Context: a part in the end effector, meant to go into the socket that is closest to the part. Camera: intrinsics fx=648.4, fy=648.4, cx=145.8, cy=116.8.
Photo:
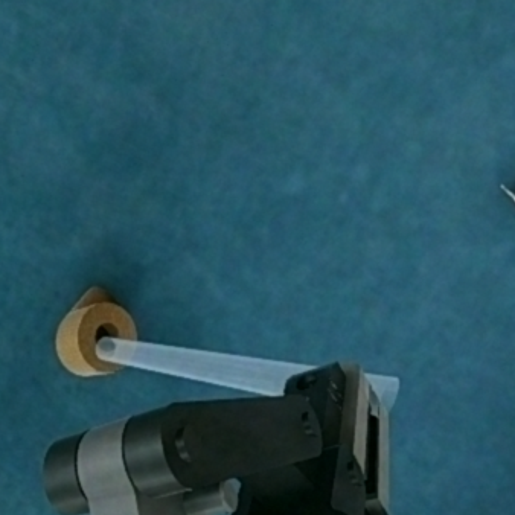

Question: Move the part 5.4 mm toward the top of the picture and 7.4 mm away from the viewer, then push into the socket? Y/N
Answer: No. Swing the part's rear end 7.9° toward the top of the picture and 3.2° away from the viewer, pivoting on its leading end. Then make that move, and slide it straight in.
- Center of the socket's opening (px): [107, 336]
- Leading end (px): [105, 348]
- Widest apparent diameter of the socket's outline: 29 px
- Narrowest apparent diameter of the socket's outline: 25 px
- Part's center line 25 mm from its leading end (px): [127, 352]
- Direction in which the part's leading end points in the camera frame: [-0.47, 0.23, 0.85]
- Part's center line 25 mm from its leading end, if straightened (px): [129, 344]
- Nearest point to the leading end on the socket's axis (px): [116, 335]
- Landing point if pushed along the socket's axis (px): [96, 350]
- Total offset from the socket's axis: 9.1 mm
